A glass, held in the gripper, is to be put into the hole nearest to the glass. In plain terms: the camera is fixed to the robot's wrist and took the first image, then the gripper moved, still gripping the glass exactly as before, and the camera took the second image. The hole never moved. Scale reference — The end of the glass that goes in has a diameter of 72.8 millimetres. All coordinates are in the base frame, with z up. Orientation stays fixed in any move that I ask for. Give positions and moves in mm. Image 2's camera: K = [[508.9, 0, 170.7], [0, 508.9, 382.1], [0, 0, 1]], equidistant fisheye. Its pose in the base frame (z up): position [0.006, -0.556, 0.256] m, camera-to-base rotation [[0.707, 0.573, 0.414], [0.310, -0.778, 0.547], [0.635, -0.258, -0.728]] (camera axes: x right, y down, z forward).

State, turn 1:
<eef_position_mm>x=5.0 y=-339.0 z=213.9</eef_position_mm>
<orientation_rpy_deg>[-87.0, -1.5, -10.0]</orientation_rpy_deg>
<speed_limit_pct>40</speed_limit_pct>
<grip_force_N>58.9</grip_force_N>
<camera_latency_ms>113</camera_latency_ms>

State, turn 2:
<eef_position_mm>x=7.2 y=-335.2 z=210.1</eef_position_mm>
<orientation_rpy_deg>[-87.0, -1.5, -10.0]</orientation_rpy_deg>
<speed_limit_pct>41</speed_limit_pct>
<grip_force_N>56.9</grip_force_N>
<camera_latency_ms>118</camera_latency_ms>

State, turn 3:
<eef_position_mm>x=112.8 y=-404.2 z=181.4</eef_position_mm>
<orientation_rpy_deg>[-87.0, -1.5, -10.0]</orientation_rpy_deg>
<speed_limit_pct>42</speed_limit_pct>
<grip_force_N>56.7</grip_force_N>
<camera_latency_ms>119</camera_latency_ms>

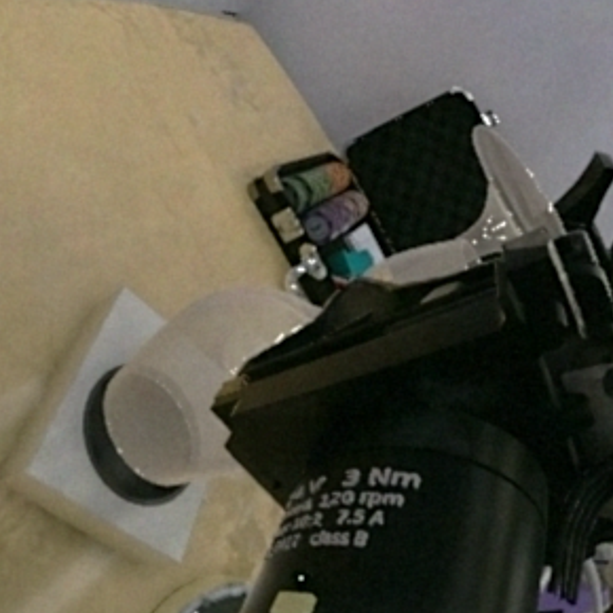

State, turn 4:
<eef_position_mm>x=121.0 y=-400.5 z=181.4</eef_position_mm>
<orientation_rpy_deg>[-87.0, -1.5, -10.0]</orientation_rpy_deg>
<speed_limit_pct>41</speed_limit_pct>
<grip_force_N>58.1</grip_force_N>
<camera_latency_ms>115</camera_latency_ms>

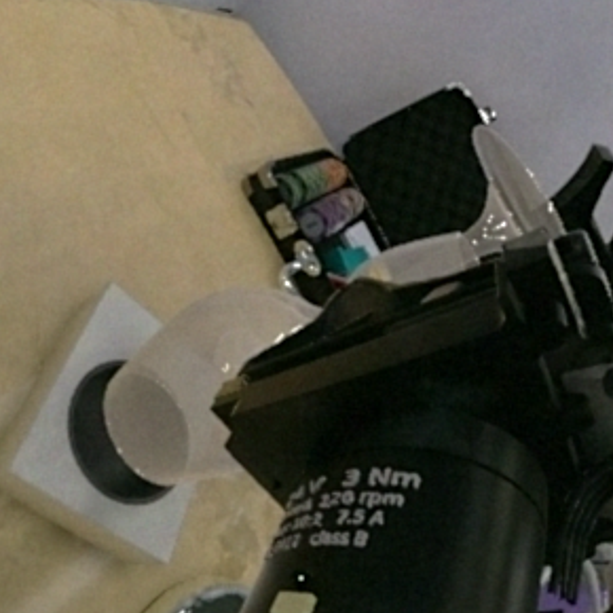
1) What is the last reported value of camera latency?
115 ms
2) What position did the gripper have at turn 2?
x=7.2 y=-335.2 z=210.1
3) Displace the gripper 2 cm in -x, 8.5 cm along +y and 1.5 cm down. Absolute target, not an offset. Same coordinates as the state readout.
x=101.0 y=-315.5 z=166.4
